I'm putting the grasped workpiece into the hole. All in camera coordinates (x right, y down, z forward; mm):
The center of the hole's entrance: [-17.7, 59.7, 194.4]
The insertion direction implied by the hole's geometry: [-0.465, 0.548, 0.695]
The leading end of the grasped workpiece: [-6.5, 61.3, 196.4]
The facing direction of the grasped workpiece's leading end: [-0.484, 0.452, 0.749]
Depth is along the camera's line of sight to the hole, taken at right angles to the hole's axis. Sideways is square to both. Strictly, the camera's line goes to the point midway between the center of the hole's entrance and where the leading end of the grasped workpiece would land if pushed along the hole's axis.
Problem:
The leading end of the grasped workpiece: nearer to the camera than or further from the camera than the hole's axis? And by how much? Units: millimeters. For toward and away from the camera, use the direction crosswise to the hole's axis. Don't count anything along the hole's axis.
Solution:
8 mm further

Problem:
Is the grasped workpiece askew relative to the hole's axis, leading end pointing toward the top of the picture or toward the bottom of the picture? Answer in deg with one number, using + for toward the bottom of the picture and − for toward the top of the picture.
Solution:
-6

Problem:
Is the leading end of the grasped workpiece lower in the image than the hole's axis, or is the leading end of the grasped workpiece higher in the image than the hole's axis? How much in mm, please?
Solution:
8 mm lower

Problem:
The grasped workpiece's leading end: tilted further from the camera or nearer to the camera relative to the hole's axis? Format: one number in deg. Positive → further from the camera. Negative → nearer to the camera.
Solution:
3
